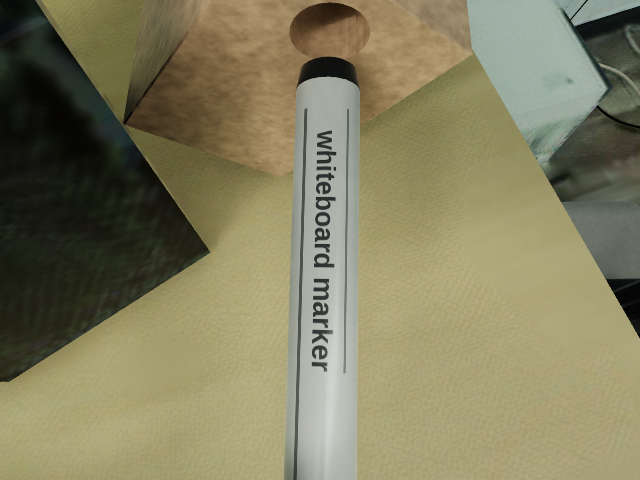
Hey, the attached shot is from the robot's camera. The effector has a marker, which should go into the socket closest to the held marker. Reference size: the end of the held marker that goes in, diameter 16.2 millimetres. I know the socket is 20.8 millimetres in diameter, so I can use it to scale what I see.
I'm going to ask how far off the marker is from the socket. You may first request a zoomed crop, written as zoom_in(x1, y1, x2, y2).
zoom_in(150, 0, 540, 390)
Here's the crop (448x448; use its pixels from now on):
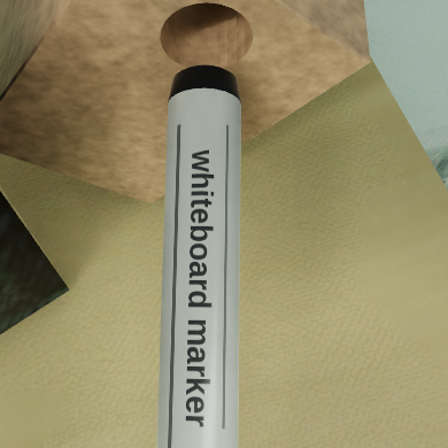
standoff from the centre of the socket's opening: 9.4 mm
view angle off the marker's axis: 60.6°
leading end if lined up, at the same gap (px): (206, 73)
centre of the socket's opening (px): (206, 39)
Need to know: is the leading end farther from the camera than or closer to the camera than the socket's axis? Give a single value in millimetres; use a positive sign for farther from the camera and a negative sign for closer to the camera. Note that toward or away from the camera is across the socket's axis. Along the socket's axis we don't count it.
1.8
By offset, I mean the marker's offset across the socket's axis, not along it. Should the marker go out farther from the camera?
No
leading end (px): (205, 79)
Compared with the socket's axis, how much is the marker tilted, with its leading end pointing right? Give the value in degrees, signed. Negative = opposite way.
0.7
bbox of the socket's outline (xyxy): [159, 2, 252, 70]
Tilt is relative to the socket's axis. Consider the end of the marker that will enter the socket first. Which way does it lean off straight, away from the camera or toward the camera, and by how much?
Toward the camera, 9.1°
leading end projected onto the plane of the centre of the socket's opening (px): (205, 44)
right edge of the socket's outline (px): (252, 39)
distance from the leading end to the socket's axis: 1.8 mm
